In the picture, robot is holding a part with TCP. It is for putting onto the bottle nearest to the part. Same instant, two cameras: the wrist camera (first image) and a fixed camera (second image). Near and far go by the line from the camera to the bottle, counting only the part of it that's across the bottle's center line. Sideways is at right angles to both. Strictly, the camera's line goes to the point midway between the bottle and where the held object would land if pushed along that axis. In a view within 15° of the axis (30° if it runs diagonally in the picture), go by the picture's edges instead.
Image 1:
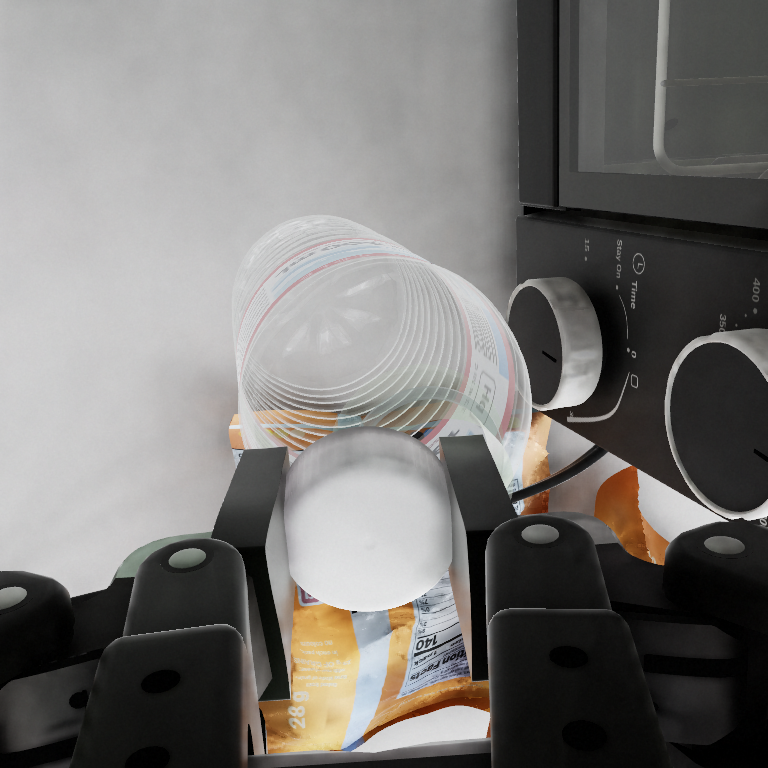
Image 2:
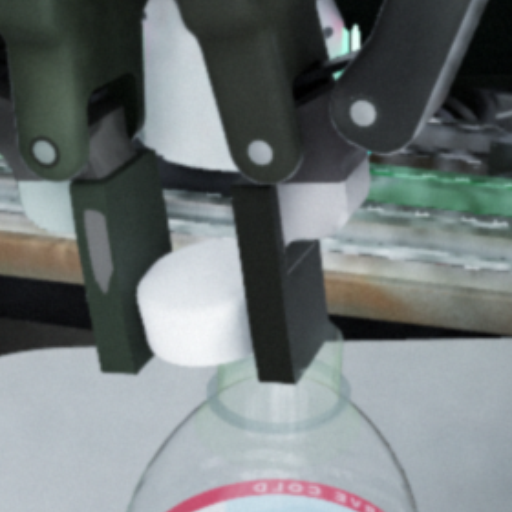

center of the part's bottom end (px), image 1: (366, 502)
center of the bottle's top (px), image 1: (427, 465)
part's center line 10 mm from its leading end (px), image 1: (369, 539)
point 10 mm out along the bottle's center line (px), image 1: (441, 487)
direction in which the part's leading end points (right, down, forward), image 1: [-0.05, -0.42, 0.90]
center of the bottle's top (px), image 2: (279, 387)
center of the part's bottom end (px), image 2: (218, 322)
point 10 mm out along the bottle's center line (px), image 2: (280, 343)
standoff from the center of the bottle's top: 11.9 mm
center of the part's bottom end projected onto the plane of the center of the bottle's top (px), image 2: (218, 375)
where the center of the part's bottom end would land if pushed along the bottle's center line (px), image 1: (355, 474)
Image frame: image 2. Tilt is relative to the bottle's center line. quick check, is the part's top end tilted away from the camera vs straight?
no
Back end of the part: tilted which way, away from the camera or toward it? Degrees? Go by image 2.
Toward the camera, 6°
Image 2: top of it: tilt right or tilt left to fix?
right
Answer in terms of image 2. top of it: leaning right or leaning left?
left
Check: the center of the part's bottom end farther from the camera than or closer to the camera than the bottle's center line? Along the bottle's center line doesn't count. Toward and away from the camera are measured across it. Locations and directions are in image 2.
farther
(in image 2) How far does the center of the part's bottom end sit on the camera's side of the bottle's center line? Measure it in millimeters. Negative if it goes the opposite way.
-4.7
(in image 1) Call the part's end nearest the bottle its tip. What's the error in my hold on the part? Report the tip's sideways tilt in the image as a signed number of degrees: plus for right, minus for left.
11°
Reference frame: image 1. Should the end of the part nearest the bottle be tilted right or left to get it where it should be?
left
